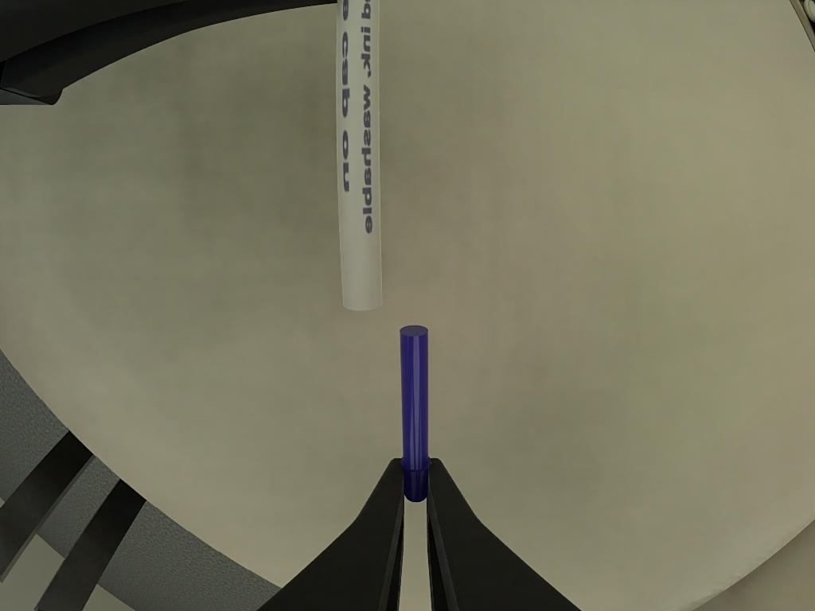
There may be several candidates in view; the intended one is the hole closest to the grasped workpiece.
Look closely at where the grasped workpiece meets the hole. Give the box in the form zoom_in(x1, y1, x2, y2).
zoom_in(270, 250, 490, 470)
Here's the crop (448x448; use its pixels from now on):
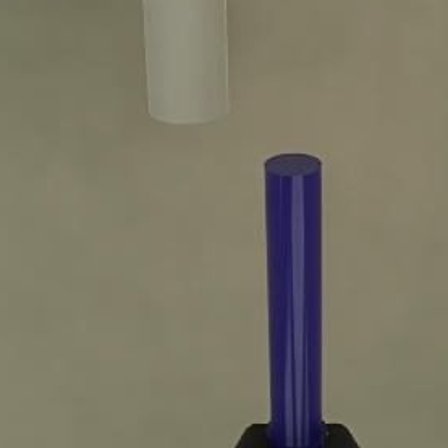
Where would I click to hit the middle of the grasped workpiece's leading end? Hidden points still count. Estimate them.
(292, 164)
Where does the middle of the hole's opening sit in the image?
(189, 109)
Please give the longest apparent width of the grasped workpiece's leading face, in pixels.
58
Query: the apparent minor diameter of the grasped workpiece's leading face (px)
23
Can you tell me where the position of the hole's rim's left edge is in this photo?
(155, 110)
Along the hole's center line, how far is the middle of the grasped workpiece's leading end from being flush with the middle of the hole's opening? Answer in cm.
0.6 cm
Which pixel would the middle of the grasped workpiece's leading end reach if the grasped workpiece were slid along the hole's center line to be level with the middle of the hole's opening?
(292, 112)
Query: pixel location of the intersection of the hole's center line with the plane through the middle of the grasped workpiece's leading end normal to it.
(191, 160)
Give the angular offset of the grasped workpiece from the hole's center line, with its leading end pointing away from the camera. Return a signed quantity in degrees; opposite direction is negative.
0.5
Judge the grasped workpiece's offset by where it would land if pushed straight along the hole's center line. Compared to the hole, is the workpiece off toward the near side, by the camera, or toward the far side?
Toward the near side, 2 mm.
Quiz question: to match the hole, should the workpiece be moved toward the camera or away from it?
Away from it
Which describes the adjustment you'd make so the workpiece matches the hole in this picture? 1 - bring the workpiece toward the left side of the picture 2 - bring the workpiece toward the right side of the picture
1
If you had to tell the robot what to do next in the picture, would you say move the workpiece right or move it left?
I'd say move it left.
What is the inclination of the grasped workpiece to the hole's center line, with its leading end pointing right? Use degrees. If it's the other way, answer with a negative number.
-0.9
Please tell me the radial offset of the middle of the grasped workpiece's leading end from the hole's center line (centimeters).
1.1
